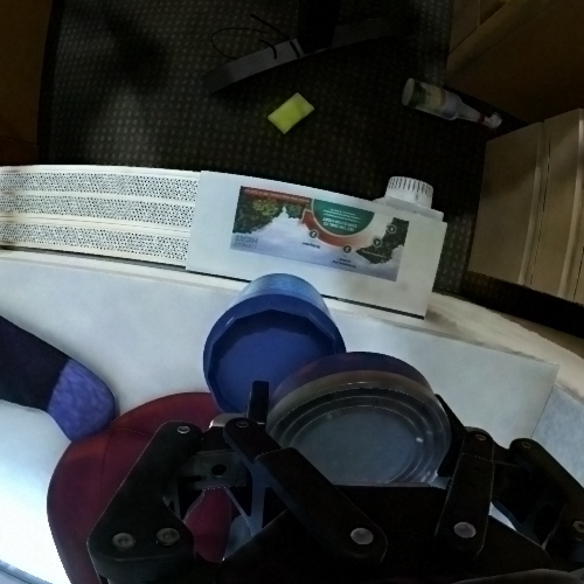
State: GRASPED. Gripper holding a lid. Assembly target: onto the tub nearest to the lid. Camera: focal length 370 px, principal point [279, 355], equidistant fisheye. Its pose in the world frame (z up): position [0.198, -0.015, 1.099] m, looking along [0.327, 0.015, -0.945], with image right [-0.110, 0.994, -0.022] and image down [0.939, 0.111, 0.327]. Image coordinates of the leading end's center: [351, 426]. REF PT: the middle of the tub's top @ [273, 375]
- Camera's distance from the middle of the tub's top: 17.4 cm
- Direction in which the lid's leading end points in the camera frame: [0.05, -0.53, 0.85]
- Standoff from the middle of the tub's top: 28 mm
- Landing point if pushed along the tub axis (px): [342, 397]
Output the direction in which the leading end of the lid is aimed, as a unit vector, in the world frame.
[-0.23, 0.00, -0.97]
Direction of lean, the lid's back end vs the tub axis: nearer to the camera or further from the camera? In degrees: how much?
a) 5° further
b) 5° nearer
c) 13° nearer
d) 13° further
d
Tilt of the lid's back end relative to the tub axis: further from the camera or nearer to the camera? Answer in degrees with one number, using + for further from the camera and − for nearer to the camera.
13
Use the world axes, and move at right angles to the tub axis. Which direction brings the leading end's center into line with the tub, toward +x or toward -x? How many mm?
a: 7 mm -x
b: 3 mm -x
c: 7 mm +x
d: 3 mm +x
a
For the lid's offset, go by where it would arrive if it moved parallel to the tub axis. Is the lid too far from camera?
Yes
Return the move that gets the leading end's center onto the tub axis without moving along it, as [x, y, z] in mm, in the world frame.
[-7.5, -34.4, 0.0]
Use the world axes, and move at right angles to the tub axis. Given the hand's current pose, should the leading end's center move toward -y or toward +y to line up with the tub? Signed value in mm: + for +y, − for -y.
-34
